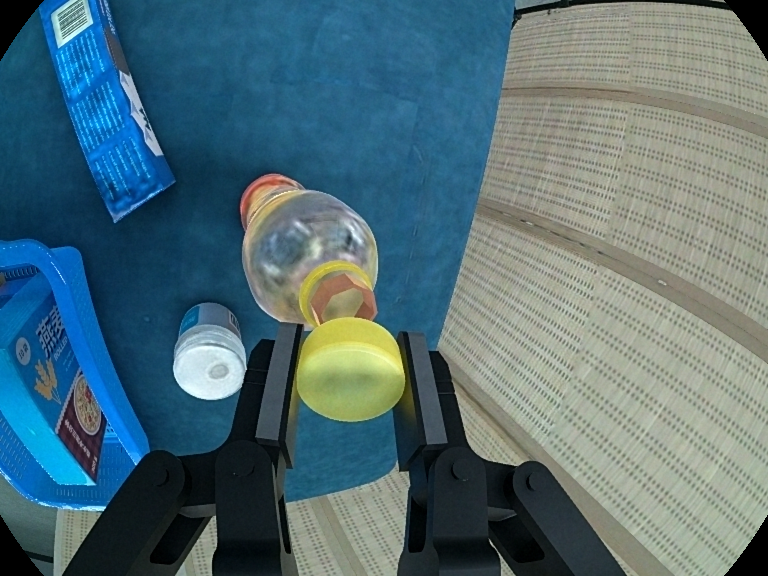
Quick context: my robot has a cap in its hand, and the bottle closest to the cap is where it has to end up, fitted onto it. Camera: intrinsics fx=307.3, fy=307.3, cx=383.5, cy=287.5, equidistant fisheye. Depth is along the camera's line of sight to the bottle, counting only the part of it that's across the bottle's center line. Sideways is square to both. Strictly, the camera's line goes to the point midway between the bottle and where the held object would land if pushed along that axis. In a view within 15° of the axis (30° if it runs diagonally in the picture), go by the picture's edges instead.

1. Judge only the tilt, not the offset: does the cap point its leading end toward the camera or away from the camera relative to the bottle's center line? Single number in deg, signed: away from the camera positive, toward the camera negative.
11
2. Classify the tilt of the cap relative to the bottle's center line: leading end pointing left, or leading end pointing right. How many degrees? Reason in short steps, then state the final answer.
Leading end at (350, 357)
10 mm back along its center line: (350, 379)
If it were straight, that would be at (364, 378)
The difference has a component of 11.8 px left
At about 3.62 px/mm, that's 11.8 / 3.62 = 3.3 mm
Its tail end leans asin(3.3 / 10) = 19° that way, so its leading end points right
=> 19° right
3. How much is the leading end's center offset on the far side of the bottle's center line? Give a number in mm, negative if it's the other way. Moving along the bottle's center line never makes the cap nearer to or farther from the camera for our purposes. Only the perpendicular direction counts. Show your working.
Leading end at (350, 357), bottle at (348, 313)
Gap along the axis ≈ 23.4 mm
Pushed straight on, it lands at (326, 318)
Its miss has a component of 9.1 px toward the camera
Scale that way ≈ 2.22 px/mm
Offset = 9.1 / 2.22 = 4.1 mm
=> -4.1
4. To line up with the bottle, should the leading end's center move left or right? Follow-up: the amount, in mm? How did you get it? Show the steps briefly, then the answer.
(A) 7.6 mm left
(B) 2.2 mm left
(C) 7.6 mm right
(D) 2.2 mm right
Leading end at (350, 357), bottle at (348, 313)
Gap along the axis ≈ 23.4 mm
Pushed straight on, it lands at (326, 318)
Its miss has a component of 20.8 px left
Scale that way ≈ 2.75 px/mm
Offset = 20.8 / 2.75 = 7.6 mm
=> C
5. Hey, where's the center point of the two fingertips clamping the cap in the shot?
(349, 363)
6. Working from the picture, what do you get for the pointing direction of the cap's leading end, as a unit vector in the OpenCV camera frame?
[-0.09, -0.44, 0.89]
